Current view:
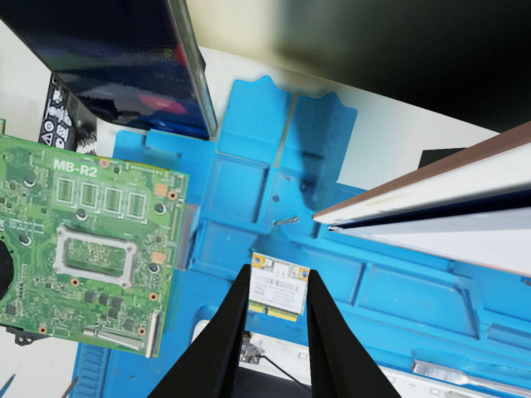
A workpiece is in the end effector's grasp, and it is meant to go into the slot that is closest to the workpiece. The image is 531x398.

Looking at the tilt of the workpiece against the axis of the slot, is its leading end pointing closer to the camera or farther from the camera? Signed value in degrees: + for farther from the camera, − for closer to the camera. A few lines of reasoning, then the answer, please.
If it were straight, the workpiece would be seen about 27° from end-on
It's seen about 22° from end-on
Its tail end leans 27 - 22 = 5° closer to the camera, so its leading end points farther from the camera
Answer: 5
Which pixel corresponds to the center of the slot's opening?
(278, 262)
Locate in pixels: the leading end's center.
(276, 285)
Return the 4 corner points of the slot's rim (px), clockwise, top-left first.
(204, 220), (365, 262), (352, 305), (194, 262)
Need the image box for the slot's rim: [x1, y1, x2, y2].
[194, 220, 365, 305]
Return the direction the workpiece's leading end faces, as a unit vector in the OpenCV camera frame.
[0.05, 0.02, 1.00]
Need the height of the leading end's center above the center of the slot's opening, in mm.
27.0 mm
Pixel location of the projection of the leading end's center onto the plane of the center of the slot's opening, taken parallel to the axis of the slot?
(276, 265)
